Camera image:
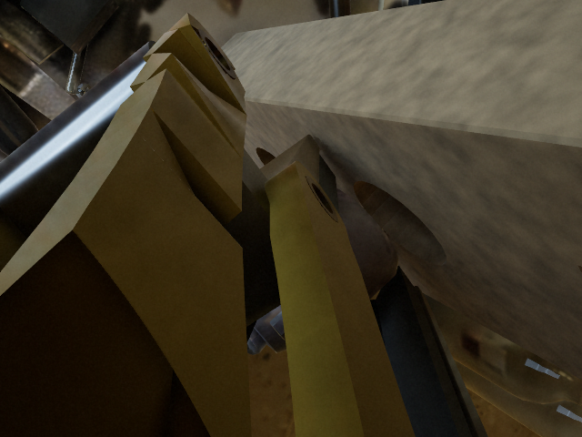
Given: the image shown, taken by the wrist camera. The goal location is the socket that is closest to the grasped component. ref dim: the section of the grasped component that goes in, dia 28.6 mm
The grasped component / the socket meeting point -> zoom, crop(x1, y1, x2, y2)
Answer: crop(260, 60, 510, 310)
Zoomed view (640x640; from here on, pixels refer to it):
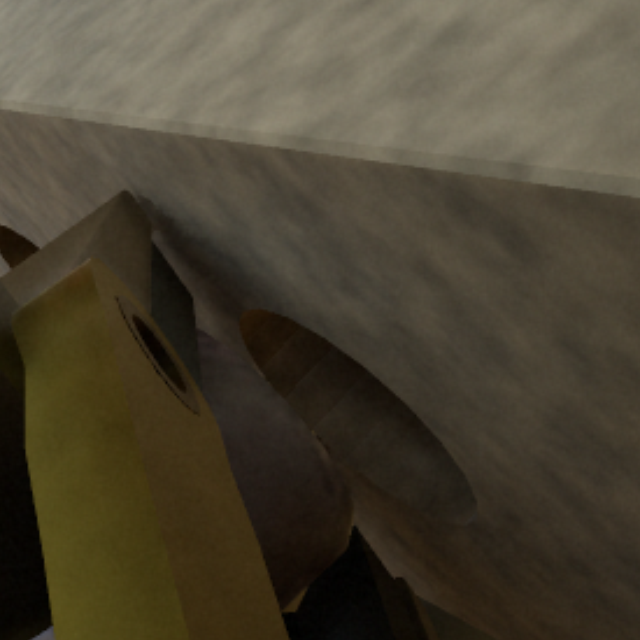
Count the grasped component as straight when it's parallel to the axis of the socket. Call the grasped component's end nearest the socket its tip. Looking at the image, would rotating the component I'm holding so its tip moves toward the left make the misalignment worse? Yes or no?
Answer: No
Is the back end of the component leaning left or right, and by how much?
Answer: Left, 4°
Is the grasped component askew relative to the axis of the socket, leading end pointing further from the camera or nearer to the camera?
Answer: further
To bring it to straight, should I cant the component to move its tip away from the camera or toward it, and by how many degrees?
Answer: Tip toward the camera, 3°
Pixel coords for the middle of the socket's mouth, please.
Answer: (353, 418)
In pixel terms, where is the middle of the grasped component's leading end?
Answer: (255, 425)
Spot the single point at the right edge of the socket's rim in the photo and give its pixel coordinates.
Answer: (470, 524)
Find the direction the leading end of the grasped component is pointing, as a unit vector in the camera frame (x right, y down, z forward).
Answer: [0.74, -0.65, 0.19]
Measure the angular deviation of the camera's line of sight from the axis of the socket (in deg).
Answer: 75 degrees
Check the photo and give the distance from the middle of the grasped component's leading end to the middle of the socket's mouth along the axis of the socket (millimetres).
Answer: 7.2 mm
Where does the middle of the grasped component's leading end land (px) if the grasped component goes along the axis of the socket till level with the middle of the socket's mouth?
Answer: (305, 372)
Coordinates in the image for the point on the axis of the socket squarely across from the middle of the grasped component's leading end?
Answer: (304, 472)
